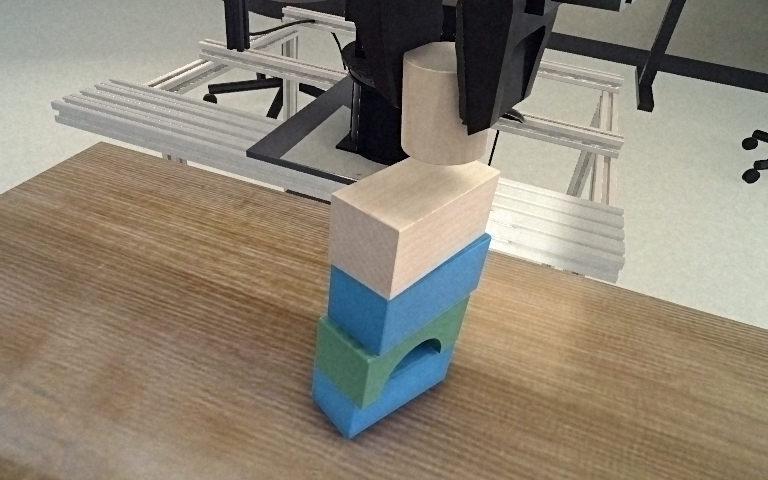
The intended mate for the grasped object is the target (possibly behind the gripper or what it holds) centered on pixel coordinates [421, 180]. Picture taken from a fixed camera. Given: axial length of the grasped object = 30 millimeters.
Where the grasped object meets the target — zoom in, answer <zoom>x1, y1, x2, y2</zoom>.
<zoom>300, 0, 620, 320</zoom>
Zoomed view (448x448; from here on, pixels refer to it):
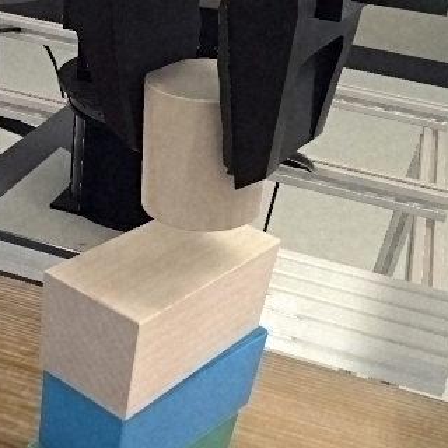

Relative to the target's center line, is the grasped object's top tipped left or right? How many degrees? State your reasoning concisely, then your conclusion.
Leading end at (201, 203)
30 mm back along its center line: (210, 78)
If it were straight, that would be at (223, 78)
The difference has a component of 13.0 px left
At about 4.63 px/mm, that's 13.0 / 4.63 = 2.8 mm
Its top leans asin(2.8 / 30) = 5° that way, so its leading end points right
So: 5 deg left

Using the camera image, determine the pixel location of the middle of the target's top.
(170, 253)

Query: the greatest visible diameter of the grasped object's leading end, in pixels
120

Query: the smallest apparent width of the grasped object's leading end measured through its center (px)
54

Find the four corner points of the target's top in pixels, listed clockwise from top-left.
(42, 269), (194, 199), (282, 239), (138, 325)

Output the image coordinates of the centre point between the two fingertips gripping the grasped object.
(209, 142)

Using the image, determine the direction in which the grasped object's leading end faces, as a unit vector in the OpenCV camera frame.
[-0.01, 0.81, 0.59]

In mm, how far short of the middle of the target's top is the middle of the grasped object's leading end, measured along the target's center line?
14.8 mm

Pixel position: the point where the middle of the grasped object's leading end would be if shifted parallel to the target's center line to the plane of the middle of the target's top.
(191, 257)

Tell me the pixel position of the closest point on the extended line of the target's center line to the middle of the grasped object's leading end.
(179, 199)

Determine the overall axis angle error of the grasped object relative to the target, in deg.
5
